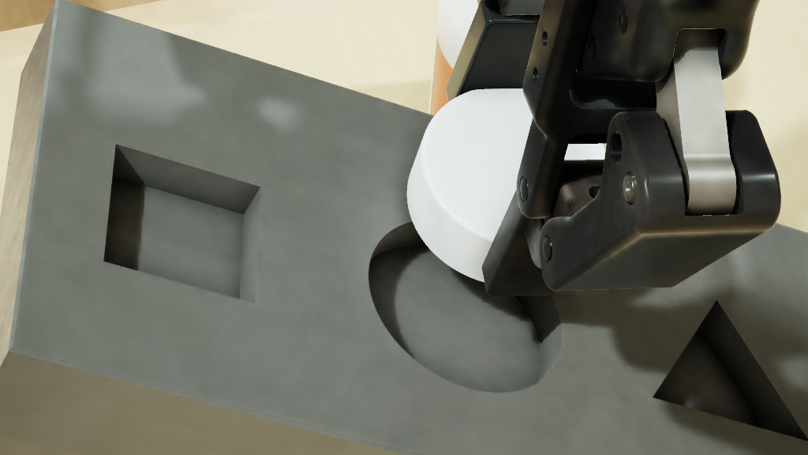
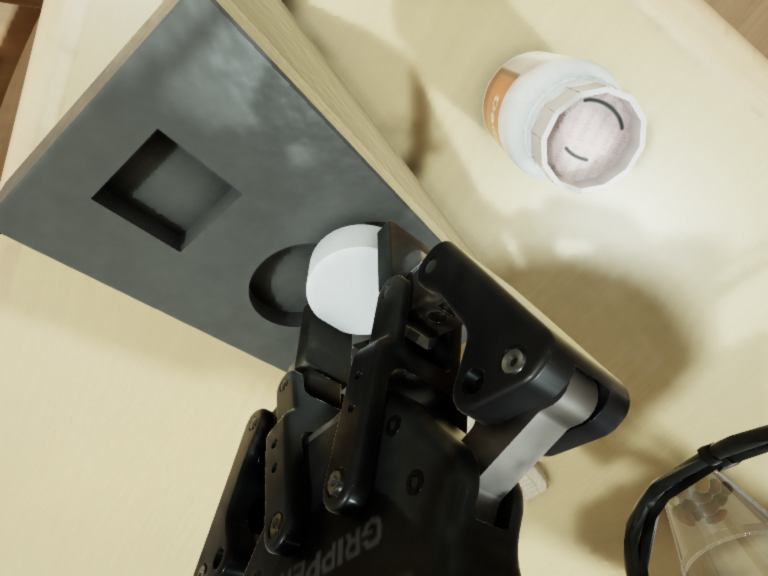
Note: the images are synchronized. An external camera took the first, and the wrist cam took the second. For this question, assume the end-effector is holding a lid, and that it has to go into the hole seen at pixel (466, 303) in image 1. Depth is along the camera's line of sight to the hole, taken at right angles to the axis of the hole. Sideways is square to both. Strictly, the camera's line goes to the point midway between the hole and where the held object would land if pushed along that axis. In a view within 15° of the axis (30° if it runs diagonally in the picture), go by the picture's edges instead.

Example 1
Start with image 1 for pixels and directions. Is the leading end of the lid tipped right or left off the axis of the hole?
right

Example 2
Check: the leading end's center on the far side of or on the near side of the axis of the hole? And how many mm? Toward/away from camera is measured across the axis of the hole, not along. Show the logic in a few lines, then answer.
Image 1: leading end at (501,204), hole at (466,303)
Image 2: leading end at (362,269), hole at (305,288)
Let g be the gap along the axis, d the offset away from image 1's camera, and s the offset to the right in image 1
s ≈ -6.7 mm
In image 1 it looks 23.1 mm out along the axis: 0.73 g + 0.68 d + 0.01 s = 23.1
In image 2 it looks 24.8 mm across the axis (right is positive): 1.0 d + 0.1 s = 24.8
Solving: g = 8.0 mm, d = 25.5 mm
Final answer: far side, 25.5 mm

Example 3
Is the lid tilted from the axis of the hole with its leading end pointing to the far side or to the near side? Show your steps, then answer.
If it were straight, the lid would be seen about 49° from end-on
It's seen about 36° from end-on
Its back end leans 49 - 36 = 13° to the near side, so its leading end points to the far side
Final answer: far side

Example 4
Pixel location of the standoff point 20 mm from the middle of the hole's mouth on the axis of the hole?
(505,249)

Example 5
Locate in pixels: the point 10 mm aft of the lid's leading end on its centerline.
(510,180)

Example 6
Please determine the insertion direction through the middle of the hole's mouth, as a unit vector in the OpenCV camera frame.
[-0.41, 0.61, 0.68]

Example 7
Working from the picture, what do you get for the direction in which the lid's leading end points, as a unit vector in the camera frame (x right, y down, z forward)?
[-0.19, 0.54, 0.82]

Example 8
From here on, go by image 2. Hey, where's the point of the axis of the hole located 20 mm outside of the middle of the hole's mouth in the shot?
(313,320)

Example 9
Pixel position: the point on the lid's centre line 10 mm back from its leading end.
(362,284)

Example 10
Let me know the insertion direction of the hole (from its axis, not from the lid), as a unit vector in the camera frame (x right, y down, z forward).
[-0.28, -0.65, 0.70]

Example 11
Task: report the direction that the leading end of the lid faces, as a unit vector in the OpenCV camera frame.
[-0.02, -0.61, 0.79]

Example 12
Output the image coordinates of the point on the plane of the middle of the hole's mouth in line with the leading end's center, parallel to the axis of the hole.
(358,258)

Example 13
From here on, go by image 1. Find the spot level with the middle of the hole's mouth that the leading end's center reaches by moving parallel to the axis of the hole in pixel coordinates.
(486,225)
